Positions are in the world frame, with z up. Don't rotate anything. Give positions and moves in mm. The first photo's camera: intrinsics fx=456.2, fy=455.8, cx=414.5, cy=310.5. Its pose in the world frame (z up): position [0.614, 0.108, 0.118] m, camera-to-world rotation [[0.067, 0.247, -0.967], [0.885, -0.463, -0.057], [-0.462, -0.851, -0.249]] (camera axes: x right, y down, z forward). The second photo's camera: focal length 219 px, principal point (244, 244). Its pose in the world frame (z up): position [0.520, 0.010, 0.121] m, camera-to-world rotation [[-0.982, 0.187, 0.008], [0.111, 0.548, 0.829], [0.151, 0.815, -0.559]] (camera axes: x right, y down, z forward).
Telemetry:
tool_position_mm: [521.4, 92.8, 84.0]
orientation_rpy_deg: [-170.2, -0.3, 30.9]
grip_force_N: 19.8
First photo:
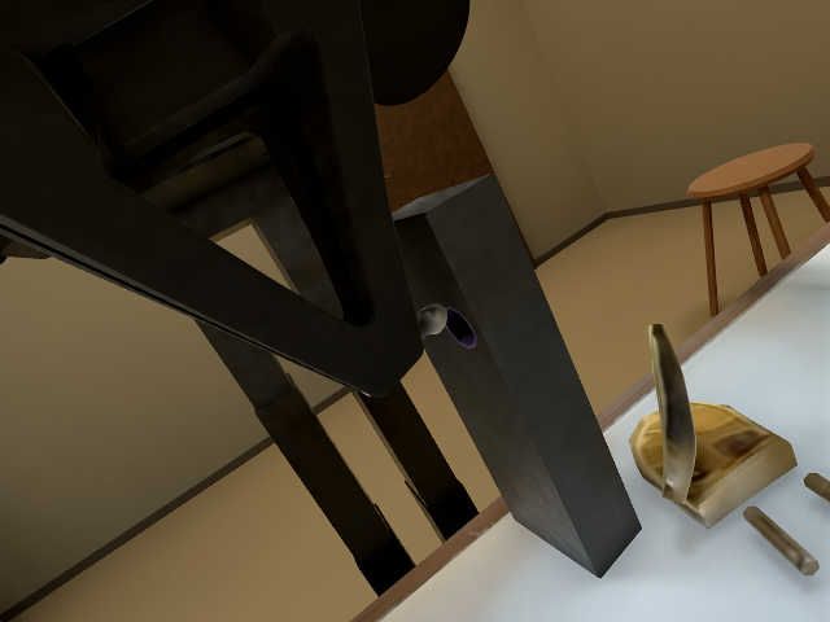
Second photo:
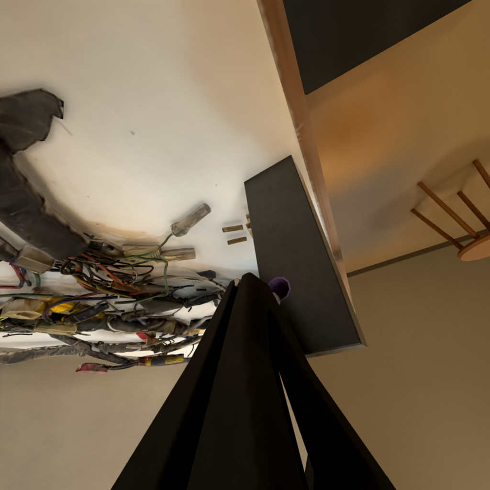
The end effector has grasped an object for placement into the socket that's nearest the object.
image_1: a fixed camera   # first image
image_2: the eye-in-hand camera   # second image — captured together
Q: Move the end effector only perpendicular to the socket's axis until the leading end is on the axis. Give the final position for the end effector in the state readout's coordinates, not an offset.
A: [520.2, 92.2, 77.2]
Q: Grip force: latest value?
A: 19.8 N
